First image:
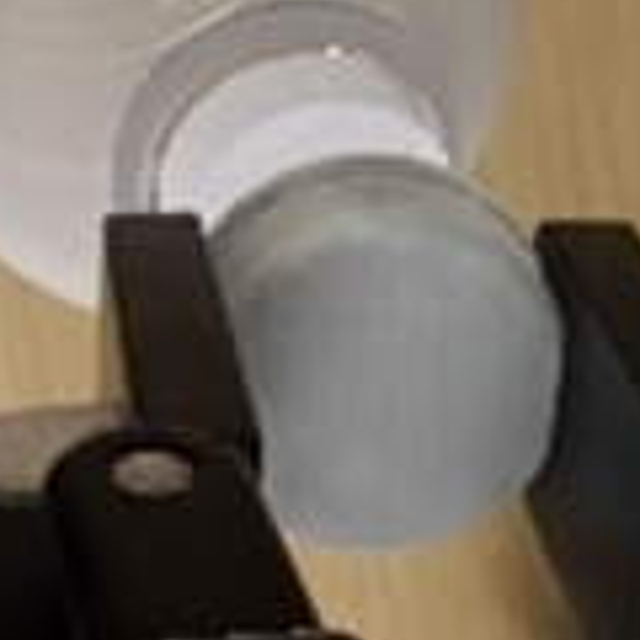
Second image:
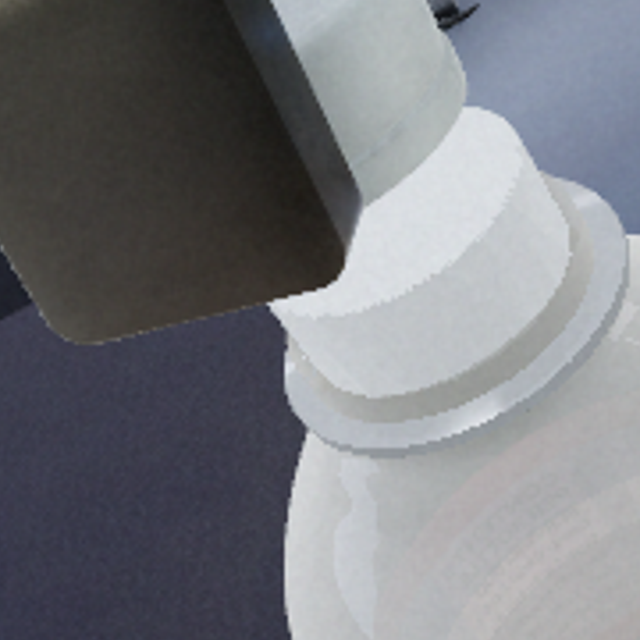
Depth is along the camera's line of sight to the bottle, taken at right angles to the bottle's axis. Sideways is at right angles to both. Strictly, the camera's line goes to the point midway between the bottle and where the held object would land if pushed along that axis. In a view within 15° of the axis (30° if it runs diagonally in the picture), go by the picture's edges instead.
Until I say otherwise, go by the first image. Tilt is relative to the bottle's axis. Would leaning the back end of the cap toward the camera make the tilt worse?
Yes
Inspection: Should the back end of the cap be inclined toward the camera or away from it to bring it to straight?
The back end should be inclined 7° away from the camera.
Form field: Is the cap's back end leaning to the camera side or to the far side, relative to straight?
The back end leans 7° to the camera side.
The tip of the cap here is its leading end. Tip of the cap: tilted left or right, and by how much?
Right by 5°
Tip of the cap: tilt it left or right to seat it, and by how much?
Left by 5°
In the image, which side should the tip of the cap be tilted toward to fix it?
Left
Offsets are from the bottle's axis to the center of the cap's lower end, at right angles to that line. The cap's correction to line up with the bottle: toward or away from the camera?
Toward
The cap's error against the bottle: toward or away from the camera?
Away
